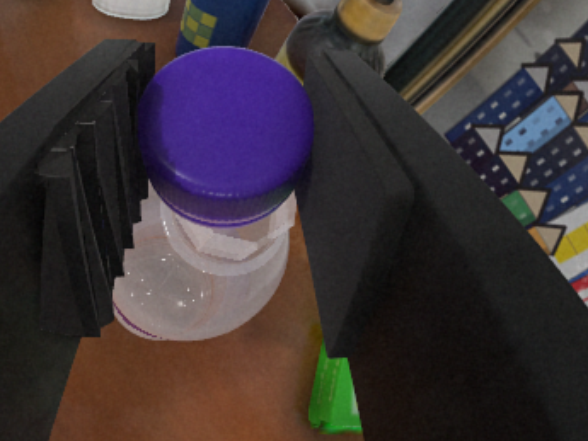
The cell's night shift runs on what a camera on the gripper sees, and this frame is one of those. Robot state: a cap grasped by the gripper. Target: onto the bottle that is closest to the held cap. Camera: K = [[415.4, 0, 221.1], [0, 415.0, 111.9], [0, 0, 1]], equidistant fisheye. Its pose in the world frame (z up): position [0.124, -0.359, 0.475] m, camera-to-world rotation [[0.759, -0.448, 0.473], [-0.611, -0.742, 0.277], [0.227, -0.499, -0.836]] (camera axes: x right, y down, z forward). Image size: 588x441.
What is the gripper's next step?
Tilt the cap's upper end 11° right and 2° down in the image, pivoting on its lower end. Shift the cap 5.1 mm right and 5.1 mm down in the image. Then slide it straight on.
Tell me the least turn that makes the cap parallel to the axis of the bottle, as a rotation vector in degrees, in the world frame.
[9, 8, 0]
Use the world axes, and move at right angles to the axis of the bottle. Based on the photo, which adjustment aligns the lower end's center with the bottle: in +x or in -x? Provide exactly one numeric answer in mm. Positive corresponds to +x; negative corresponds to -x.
0.8
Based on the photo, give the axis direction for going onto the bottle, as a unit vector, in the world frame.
[0.00, 0.00, -1.00]
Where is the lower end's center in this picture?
[223, 156]
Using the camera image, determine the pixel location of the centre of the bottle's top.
[243, 189]
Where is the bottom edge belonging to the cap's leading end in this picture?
[223, 230]
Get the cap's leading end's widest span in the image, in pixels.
152
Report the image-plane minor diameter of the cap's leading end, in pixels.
135
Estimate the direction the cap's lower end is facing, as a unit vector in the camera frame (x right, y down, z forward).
[-0.03, 0.54, 0.84]
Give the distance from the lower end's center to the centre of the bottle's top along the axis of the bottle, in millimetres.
3.9
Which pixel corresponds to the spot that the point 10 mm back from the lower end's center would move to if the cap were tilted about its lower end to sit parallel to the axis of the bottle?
[236, 133]
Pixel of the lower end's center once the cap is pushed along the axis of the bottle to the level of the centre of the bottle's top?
[218, 164]
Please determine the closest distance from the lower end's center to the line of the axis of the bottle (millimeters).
7.2
